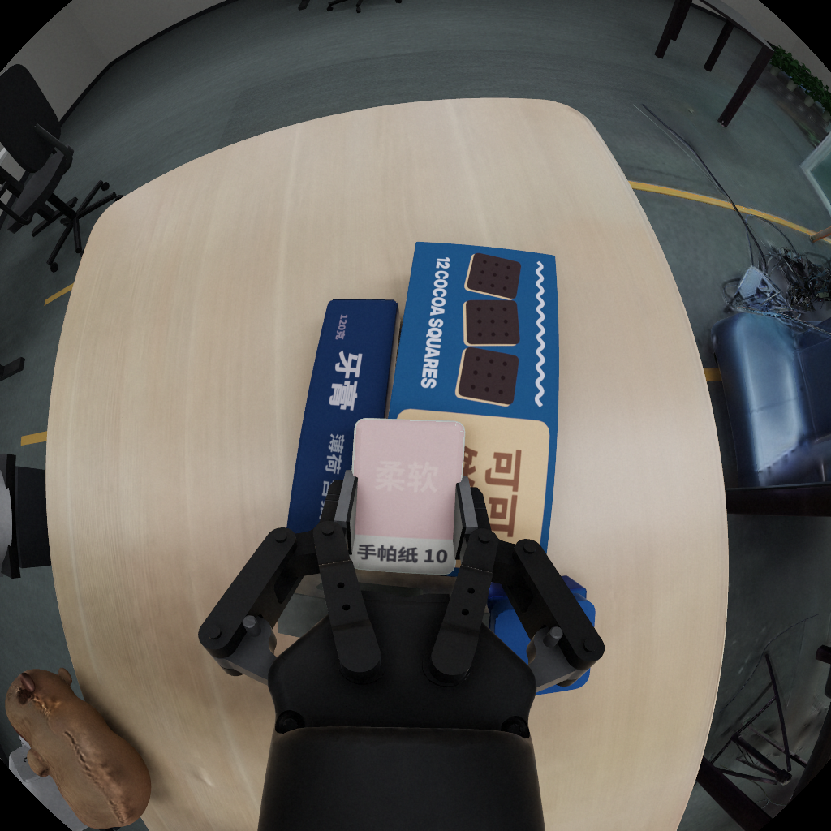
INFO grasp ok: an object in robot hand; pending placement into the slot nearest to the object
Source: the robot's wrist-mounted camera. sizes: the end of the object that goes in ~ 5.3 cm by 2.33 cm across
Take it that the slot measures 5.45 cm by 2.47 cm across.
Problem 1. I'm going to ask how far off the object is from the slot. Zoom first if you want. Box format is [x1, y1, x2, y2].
[340, 350, 650, 660]
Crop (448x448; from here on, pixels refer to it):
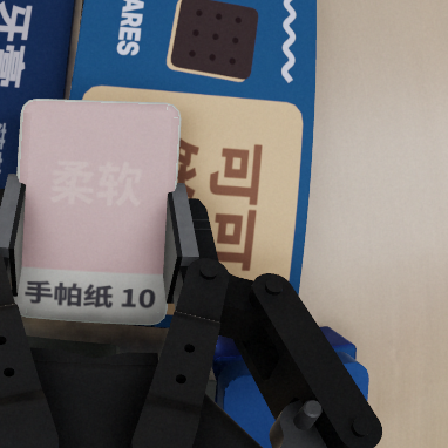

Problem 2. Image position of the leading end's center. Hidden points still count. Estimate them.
[87, 317]

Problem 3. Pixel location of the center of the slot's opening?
[43, 346]

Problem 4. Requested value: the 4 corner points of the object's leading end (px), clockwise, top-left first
[21, 306], [153, 315], [161, 327], [14, 318]

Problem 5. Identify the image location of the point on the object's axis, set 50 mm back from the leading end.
[97, 177]

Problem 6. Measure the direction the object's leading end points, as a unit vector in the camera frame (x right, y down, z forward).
[-0.07, 0.98, -0.20]

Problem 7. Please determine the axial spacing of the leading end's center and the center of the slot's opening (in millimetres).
13.2 mm

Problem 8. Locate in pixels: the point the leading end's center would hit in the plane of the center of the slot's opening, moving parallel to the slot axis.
[85, 352]

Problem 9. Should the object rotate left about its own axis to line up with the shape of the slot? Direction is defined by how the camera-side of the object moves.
yes

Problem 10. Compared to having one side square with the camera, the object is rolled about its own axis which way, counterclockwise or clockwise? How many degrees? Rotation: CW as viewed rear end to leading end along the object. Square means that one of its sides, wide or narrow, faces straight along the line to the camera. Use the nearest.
counterclockwise, 1 deg

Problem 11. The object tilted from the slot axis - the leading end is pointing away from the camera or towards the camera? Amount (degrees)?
towards, 1 deg

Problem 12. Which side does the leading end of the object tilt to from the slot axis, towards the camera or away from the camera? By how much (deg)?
towards, 1 deg

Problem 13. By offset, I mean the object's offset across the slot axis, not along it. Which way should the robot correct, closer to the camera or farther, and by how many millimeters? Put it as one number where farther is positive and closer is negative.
+4.5 mm

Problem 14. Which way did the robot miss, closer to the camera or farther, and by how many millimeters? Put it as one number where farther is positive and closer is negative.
-4.5 mm

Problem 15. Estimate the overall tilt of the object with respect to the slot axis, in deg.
1 deg
